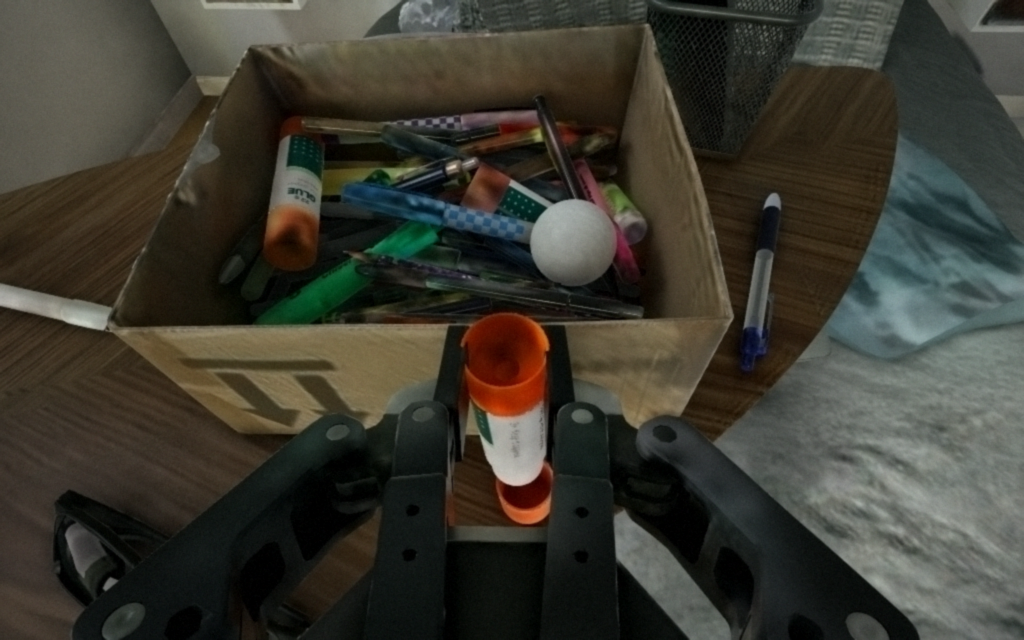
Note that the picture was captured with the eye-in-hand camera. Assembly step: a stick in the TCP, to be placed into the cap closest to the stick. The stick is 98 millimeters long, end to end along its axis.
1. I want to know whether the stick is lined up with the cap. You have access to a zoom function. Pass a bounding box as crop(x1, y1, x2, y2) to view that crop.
crop(420, 350, 630, 560)
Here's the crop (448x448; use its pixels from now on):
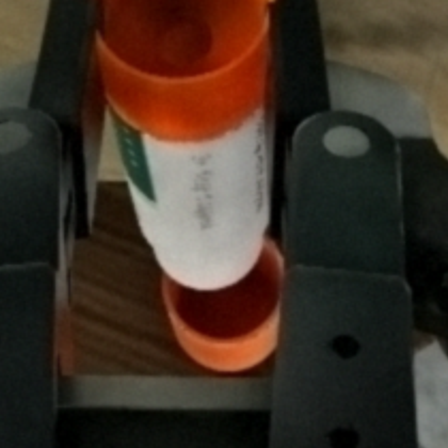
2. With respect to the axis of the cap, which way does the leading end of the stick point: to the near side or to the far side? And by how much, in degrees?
far side, 1°
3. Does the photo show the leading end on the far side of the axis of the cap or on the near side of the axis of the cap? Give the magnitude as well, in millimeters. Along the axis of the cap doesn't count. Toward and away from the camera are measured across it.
far side, 8.6 mm
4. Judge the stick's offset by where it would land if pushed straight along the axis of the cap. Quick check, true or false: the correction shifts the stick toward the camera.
True
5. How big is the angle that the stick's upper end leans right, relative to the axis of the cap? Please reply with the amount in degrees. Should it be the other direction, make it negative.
+1
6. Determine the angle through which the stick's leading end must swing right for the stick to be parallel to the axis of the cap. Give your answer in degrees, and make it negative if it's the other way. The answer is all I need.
+1
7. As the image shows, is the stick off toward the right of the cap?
No
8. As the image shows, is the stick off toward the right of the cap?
No
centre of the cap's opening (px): (224, 279)
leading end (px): (207, 233)
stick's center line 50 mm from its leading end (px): (196, 139)
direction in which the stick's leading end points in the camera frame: [0.05, 0.55, 0.83]
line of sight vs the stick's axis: 18°
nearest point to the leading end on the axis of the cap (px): (223, 272)
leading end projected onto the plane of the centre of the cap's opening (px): (208, 241)
